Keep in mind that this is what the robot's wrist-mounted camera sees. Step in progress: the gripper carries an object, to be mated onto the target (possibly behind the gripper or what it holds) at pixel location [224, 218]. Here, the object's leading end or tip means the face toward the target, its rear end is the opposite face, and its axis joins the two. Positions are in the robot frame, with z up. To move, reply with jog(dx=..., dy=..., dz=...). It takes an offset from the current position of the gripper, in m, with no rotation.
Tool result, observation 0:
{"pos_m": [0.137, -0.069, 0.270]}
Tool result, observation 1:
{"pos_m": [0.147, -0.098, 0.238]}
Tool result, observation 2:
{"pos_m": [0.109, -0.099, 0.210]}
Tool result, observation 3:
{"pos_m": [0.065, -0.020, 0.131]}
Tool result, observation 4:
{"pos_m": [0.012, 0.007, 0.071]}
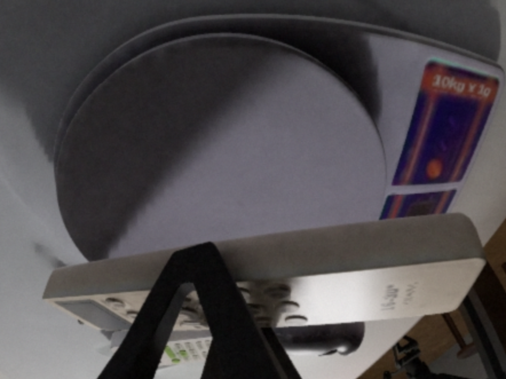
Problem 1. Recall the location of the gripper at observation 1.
[0.147, -0.098, 0.238]
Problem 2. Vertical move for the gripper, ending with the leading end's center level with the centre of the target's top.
jog(dx=0.000, dy=0.000, dz=-0.025)
